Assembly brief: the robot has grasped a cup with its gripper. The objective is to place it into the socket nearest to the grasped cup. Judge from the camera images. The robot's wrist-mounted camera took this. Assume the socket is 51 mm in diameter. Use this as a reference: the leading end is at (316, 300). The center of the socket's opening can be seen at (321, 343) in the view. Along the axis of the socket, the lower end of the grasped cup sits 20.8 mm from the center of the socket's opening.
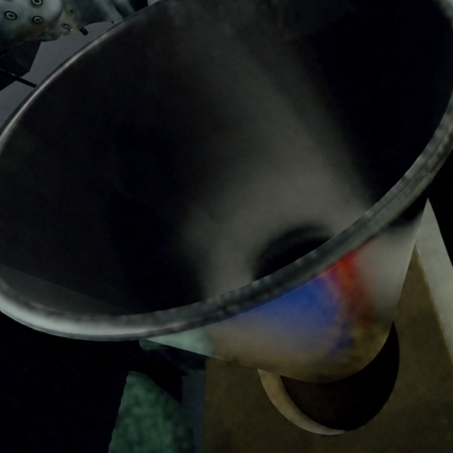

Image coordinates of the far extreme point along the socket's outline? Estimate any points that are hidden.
(264, 310)
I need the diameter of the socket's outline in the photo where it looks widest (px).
165 px
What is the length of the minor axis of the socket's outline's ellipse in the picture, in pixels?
142 px
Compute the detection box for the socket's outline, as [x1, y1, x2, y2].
[255, 270, 399, 434]
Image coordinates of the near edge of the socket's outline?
(394, 384)
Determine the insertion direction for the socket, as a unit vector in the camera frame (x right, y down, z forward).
[0.42, 0.48, 0.77]
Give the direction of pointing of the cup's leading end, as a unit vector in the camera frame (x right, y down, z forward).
[0.28, 0.60, 0.75]
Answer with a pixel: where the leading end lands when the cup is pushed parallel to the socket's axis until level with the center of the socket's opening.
(336, 313)
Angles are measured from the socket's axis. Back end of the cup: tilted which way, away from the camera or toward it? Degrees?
Toward the camera, 5°
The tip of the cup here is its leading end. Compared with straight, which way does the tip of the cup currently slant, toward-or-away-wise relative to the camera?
Away from the camera
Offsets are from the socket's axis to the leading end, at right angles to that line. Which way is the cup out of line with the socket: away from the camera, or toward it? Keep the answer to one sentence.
It is out of line toward the camera.
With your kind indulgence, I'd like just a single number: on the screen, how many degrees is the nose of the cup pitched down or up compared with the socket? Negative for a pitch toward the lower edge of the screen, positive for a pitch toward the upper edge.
-9°
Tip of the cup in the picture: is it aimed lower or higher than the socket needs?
lower
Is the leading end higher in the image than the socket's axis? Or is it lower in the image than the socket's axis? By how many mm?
Higher, 11 mm
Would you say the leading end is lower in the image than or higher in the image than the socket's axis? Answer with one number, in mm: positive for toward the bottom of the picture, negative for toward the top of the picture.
-11
